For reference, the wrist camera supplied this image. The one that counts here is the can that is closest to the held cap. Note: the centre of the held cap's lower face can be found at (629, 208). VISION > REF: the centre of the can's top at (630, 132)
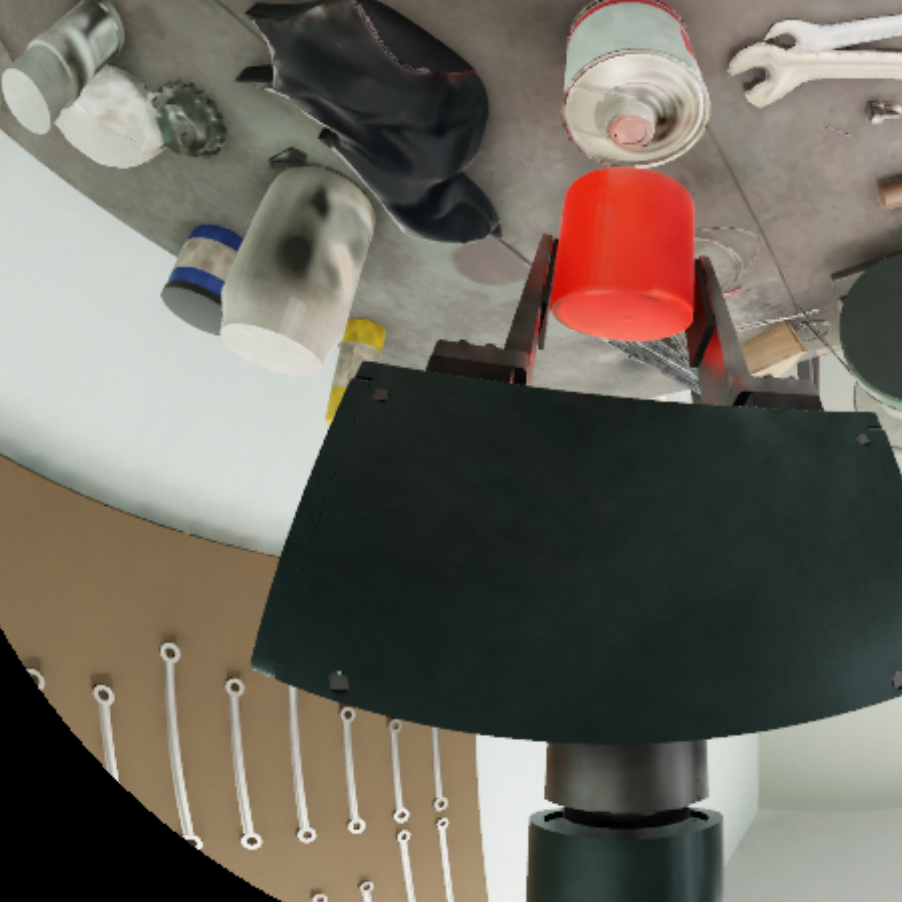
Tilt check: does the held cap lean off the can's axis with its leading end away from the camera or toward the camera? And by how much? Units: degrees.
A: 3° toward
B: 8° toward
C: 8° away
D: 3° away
B

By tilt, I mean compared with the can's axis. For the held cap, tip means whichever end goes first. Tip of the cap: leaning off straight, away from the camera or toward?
Toward

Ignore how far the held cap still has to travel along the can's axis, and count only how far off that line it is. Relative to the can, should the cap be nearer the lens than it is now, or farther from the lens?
Nearer

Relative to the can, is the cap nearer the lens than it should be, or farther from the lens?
Farther
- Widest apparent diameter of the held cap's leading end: 130 px
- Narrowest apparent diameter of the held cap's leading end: 74 px
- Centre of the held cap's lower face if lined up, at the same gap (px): (635, 183)
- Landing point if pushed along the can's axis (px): (625, 156)
